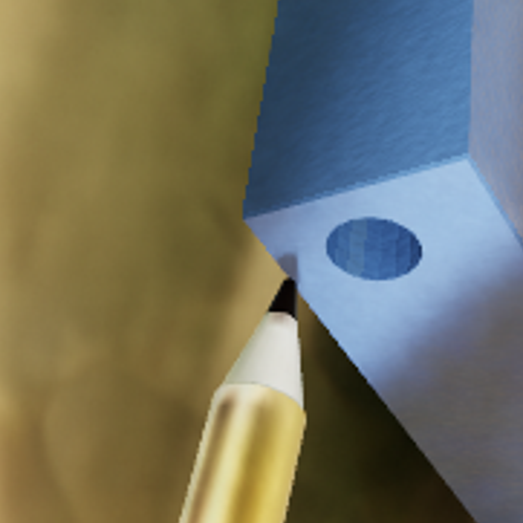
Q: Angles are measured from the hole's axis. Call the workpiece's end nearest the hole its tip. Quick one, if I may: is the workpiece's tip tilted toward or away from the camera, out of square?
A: Toward
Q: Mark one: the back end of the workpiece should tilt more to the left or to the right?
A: right
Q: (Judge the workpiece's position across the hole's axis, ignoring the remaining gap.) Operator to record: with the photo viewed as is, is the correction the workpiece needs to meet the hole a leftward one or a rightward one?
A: Rightward
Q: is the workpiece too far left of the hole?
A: yes
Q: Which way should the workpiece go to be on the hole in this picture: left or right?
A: right
